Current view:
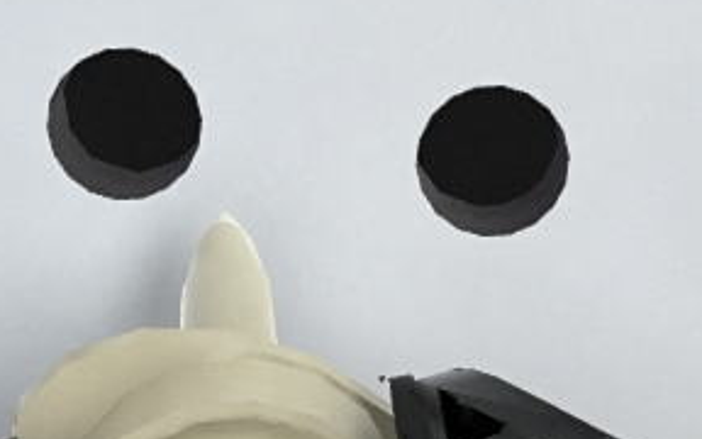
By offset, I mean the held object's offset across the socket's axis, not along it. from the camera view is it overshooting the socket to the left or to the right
to the right

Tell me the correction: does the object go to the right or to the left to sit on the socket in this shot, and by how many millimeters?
To the left, 7.3 millimeters

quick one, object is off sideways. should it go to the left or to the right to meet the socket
to the left

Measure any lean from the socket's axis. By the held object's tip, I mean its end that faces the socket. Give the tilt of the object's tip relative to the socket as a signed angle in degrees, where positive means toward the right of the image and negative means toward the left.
-3°

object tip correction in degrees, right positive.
3

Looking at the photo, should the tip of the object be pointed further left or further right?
It should be pointed further right.

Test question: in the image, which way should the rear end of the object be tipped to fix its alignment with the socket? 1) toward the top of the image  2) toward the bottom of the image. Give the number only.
1

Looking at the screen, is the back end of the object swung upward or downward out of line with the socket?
downward

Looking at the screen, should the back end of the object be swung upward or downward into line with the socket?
upward

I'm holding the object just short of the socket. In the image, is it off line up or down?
down

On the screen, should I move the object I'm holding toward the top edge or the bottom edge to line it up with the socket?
top
